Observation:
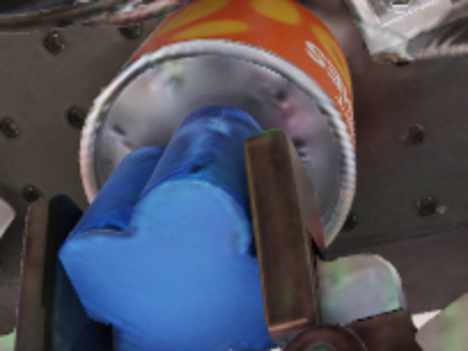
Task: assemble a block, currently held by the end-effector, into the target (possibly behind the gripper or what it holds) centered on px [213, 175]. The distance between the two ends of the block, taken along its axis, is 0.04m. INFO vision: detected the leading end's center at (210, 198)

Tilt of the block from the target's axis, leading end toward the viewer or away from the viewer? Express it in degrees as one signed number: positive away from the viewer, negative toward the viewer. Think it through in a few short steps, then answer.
If it were straight, the block would be seen about 31° from end-on
It's seen about 26° from end-on
Its tail end leans 31 - 26 = 5° toward the viewer, so its leading end points away from the viewer
Answer: 5
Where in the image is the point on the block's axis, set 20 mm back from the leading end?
(196, 240)
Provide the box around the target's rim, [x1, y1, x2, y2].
[93, 56, 339, 276]
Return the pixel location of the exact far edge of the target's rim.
(182, 270)
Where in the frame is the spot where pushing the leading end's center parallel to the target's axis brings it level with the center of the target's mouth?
(217, 178)
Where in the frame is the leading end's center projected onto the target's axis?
(207, 194)
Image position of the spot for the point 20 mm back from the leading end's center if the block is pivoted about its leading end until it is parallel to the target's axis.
(194, 247)
